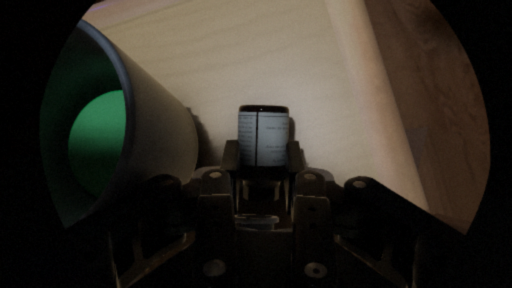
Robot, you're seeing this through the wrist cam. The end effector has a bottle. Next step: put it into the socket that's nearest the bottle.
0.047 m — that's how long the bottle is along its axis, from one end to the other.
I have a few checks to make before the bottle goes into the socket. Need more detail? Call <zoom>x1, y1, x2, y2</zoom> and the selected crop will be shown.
<zoom>150, 80, 330, 260</zoom>
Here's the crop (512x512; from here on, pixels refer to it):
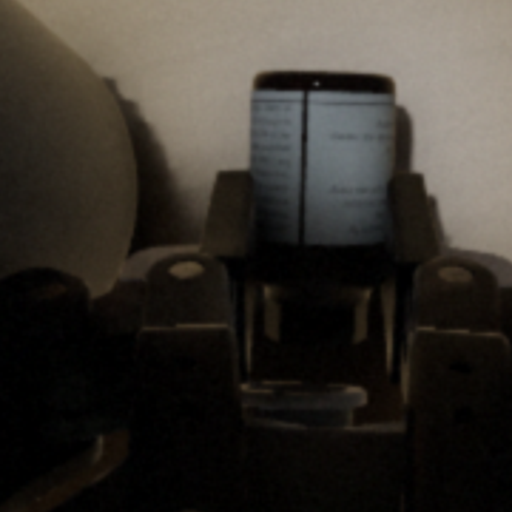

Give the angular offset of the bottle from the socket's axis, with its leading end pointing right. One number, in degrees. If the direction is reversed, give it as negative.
0

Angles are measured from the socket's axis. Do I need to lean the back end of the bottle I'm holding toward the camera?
No.

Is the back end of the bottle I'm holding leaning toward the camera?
Yes.

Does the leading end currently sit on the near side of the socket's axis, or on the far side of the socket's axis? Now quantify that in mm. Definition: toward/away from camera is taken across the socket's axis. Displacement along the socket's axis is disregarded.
Hard to tell from this view: somewhere between 6 mm to the near side and 19 mm to the far side. A closer look or another angle would help.

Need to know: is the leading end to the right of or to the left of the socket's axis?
right

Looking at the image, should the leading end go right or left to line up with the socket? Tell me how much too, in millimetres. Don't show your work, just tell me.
left, 3 mm
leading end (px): [315, 336]
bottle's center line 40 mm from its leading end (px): [322, 114]
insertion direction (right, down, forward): [-0.02, 0.99, -0.11]
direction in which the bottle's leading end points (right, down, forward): [-0.03, 1.00, 0.07]
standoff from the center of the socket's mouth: 9 mm
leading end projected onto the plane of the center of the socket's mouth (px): [314, 388]
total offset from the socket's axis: 3 mm
